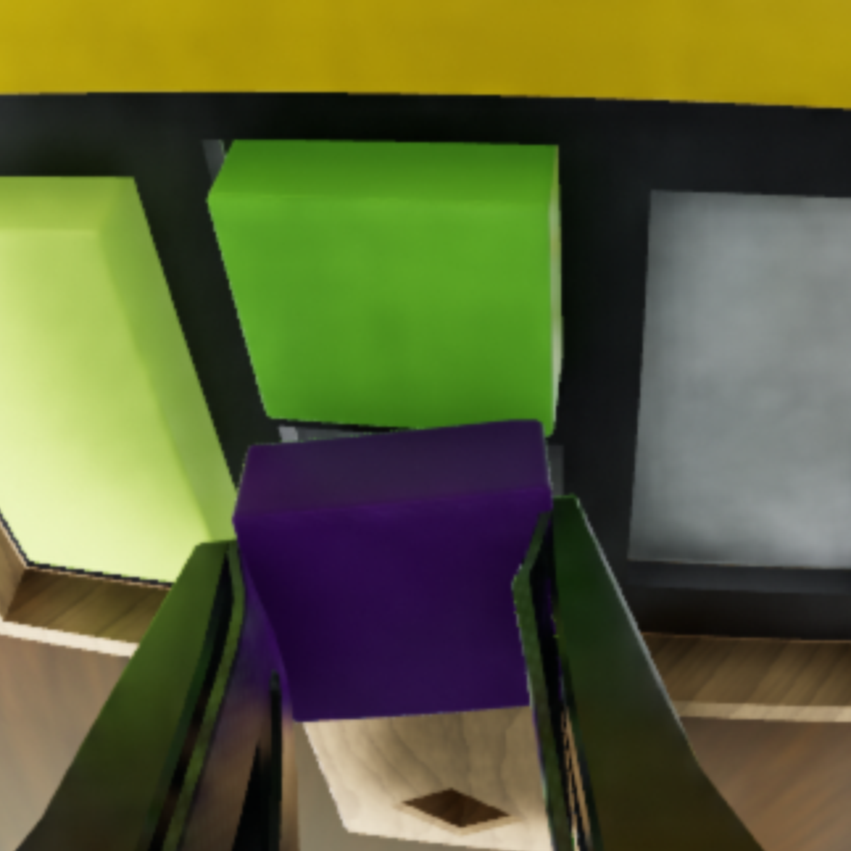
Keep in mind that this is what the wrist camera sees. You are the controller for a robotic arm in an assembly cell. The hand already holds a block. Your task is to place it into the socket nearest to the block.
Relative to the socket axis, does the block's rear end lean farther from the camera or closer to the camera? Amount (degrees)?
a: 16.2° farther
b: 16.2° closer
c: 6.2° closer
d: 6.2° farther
b
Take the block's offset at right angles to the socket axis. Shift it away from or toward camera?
Away
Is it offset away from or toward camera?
Toward
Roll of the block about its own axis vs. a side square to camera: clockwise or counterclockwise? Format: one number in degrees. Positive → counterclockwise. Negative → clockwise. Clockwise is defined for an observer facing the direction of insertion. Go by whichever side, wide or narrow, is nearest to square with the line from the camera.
+9.1
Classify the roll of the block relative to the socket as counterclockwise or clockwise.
counterclockwise
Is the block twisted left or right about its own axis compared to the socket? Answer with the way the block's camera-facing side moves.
left
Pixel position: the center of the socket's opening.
[429, 520]
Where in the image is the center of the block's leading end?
[412, 540]
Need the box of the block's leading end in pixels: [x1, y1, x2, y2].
[246, 412, 560, 646]
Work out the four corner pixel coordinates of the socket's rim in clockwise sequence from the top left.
[276, 425], [563, 444], [563, 600], [320, 579]
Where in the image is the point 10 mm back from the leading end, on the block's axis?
[410, 612]
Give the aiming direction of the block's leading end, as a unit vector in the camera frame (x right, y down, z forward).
[0.05, -0.47, 0.88]
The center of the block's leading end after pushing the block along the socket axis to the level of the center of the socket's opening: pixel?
[431, 449]
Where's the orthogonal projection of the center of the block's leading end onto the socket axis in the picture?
[412, 606]
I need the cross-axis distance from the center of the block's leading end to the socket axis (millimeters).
12.8 mm
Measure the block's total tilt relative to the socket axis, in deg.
17.4°
